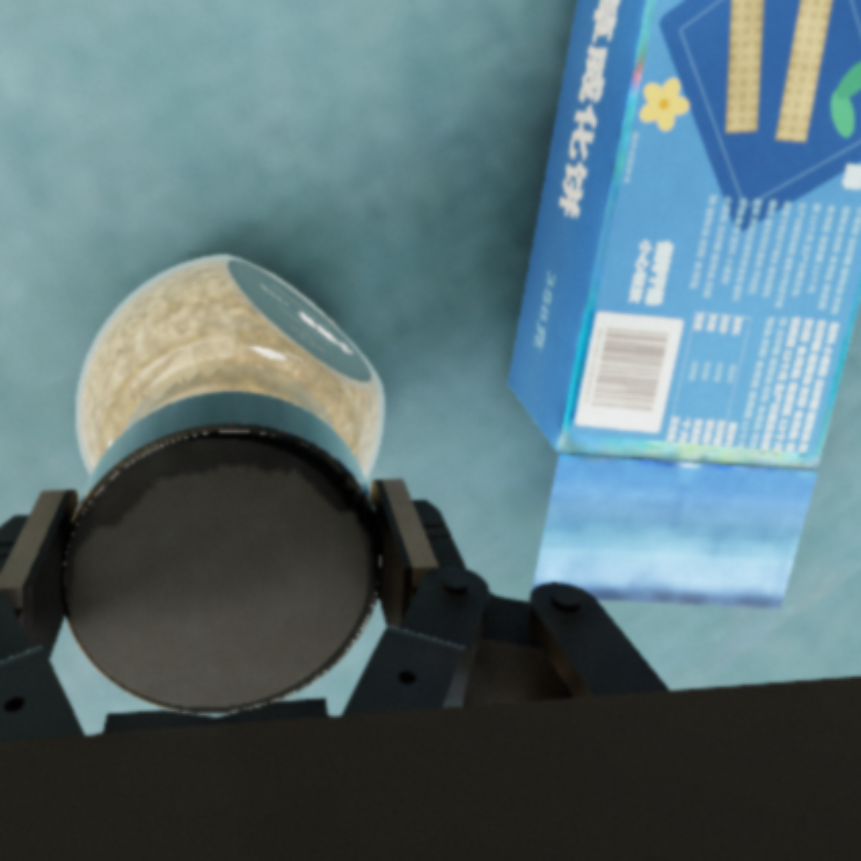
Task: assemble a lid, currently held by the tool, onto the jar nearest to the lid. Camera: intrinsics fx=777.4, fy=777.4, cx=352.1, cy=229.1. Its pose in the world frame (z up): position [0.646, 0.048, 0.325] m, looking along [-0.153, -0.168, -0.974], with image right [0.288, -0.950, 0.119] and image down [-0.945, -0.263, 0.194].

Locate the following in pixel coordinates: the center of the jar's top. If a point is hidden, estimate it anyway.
(228, 493)
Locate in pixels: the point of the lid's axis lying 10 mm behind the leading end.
(227, 552)
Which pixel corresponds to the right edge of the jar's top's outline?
(345, 495)
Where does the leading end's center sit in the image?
(228, 526)
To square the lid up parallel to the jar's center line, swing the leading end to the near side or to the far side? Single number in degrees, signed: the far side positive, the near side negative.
-0.8
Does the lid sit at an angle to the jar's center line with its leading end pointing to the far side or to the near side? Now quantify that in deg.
0.8 degrees to the far side
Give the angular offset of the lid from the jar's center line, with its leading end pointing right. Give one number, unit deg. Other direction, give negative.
-0.8
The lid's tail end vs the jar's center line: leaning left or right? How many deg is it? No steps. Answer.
0.8 degrees right
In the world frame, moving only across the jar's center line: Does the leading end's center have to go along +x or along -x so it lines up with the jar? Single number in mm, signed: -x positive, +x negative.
+6.0
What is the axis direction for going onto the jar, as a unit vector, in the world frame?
[0.00, 0.00, -1.00]
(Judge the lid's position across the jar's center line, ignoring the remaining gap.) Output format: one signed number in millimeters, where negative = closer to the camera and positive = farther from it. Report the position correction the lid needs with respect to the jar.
6.0
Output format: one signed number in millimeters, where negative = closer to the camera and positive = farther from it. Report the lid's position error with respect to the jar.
-6.0
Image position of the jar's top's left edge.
(106, 490)
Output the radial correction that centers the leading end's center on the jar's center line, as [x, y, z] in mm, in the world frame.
[-6.0, -0.7, 0.0]
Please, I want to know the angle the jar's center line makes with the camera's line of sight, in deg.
29.8
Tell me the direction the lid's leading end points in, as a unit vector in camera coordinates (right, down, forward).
[-0.13, -0.18, 0.97]
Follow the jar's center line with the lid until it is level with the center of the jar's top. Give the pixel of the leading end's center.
(231, 472)
